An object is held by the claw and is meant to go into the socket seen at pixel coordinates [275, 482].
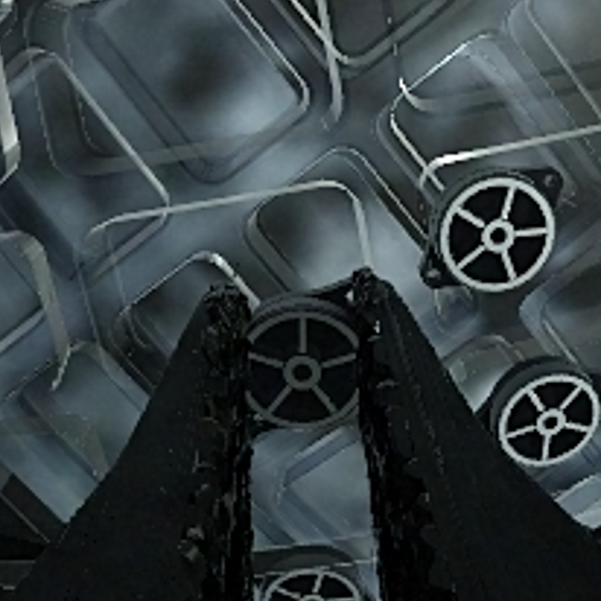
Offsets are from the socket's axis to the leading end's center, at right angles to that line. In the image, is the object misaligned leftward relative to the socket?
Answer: No
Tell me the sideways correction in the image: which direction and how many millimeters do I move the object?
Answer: Left, 3.3 mm
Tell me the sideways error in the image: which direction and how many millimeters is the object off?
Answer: Right, 3.3 mm
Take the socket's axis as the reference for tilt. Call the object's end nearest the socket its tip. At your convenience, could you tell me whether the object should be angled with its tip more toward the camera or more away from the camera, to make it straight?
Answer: Toward
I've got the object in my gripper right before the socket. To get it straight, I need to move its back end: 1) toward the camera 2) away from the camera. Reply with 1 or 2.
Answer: 2
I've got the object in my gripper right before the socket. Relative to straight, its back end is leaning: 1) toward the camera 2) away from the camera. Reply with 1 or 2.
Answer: 1
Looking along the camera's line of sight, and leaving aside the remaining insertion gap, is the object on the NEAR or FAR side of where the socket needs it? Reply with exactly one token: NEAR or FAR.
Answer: NEAR
